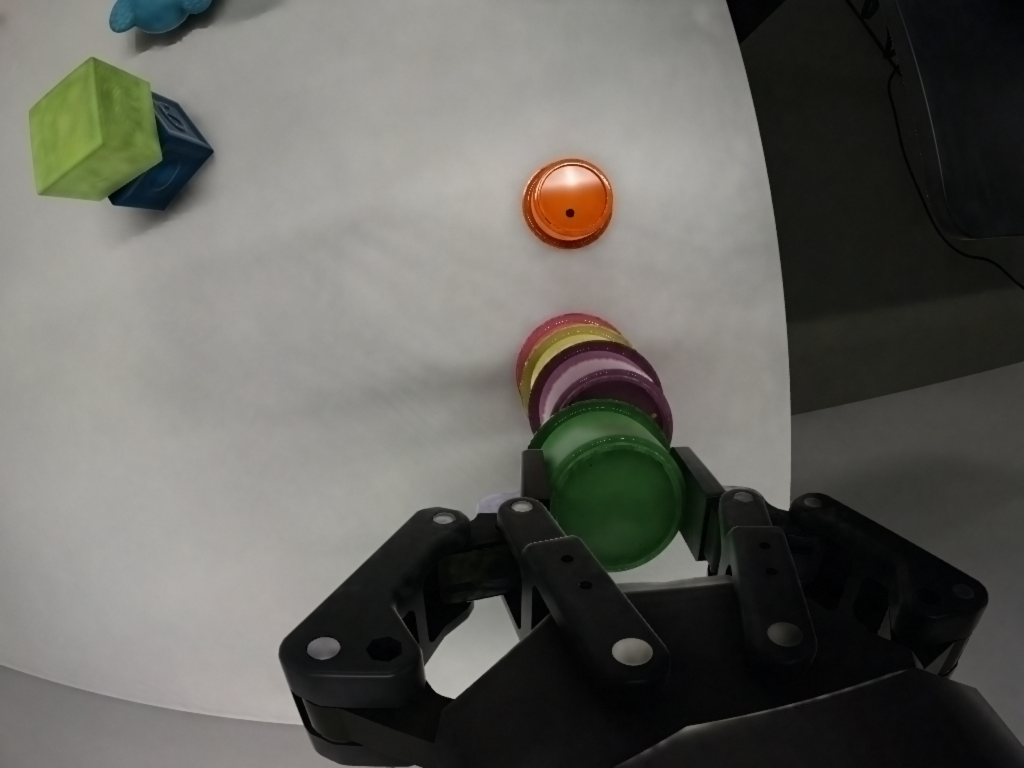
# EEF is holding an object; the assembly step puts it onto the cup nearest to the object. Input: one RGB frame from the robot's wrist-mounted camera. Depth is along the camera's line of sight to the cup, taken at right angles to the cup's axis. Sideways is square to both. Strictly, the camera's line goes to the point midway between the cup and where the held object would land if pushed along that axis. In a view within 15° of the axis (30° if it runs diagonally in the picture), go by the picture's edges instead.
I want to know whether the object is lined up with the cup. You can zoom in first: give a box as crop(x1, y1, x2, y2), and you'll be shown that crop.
crop(460, 330, 740, 610)
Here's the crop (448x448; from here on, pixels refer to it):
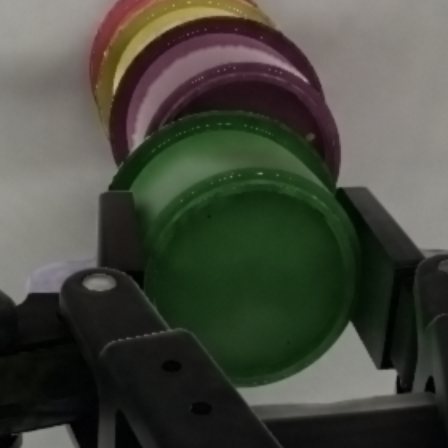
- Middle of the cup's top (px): (244, 167)
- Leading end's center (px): (221, 231)
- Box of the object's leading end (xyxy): [98, 109, 339, 342]
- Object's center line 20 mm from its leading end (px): (237, 259)
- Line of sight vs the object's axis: 18.8 degrees
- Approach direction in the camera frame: [0.01, -0.21, 0.98]
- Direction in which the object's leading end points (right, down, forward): [0.00, -0.11, 0.99]
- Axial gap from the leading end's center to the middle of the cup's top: 6 mm
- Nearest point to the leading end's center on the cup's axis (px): (249, 175)
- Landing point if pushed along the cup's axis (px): (217, 222)
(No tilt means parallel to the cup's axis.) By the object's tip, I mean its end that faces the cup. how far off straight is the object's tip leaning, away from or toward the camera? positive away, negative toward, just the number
+4.7°
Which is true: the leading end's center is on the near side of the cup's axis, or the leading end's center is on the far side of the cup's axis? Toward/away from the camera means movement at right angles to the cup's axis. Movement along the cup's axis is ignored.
Far side
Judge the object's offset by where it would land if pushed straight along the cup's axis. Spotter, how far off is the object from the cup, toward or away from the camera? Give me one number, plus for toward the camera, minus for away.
-9 mm
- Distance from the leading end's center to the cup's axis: 14 mm
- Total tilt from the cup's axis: 5.4 degrees
